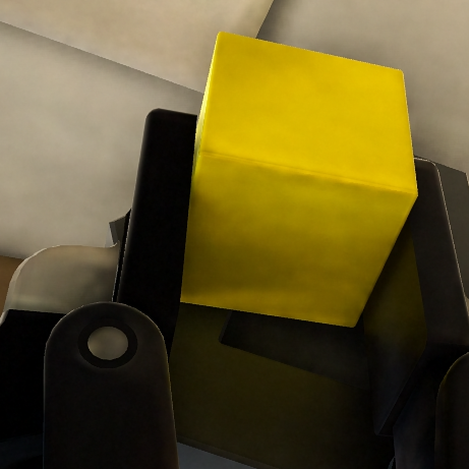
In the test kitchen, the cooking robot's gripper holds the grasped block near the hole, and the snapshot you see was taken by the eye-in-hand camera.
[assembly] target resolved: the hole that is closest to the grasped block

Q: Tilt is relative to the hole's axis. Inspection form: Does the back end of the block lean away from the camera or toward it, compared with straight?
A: The back end leans 2° toward the camera.
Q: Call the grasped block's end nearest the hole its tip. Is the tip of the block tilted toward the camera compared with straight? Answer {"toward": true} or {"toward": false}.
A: {"toward": false}
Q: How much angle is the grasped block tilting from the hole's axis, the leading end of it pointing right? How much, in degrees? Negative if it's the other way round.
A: 0
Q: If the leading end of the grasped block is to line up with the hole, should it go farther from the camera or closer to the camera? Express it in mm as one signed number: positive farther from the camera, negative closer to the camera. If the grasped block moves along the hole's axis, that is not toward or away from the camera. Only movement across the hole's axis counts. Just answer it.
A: 0
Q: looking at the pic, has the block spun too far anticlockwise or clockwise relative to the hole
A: anticlockwise
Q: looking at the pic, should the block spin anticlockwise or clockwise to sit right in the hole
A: clockwise
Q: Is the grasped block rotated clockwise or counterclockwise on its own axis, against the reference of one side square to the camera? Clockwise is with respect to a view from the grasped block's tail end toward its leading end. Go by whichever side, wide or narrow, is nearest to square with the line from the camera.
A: Counterclockwise
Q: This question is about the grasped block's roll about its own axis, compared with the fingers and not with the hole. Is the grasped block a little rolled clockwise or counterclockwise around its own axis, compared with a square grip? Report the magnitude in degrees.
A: 3° clockwise
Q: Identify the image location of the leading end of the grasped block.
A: (267, 246)
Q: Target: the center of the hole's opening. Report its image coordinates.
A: (340, 299)
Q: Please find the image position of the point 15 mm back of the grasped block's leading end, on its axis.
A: (289, 179)
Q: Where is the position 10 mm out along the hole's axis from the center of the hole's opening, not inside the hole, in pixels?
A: (358, 258)
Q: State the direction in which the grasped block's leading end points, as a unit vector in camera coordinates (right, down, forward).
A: [-0.27, 0.71, 0.65]
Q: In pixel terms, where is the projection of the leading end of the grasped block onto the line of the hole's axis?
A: (348, 280)
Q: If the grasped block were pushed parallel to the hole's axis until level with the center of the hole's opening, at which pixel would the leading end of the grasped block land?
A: (260, 266)
